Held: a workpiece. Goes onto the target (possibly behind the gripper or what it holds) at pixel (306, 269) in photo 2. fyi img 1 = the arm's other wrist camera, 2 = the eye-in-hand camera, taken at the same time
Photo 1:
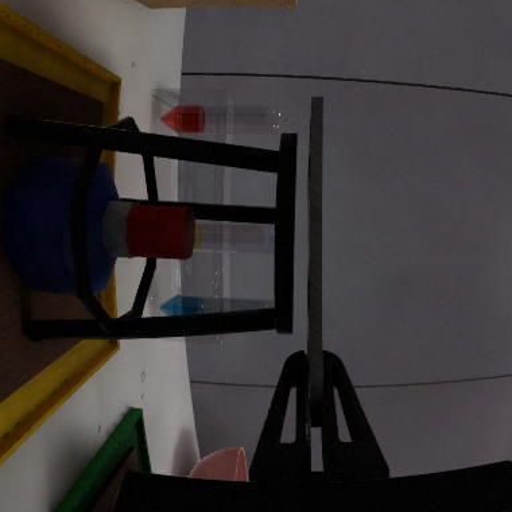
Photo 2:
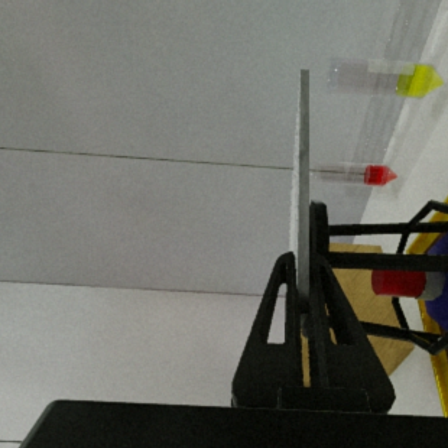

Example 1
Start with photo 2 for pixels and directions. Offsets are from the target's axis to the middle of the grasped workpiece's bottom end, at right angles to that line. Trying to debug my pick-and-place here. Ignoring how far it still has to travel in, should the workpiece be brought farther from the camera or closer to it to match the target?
Farther

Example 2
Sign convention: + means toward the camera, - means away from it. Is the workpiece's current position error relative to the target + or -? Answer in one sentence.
The error is +.

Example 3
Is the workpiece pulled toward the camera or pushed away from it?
pulled

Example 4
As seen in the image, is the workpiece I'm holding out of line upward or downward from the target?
upward

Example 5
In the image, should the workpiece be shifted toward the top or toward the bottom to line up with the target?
Toward the bottom
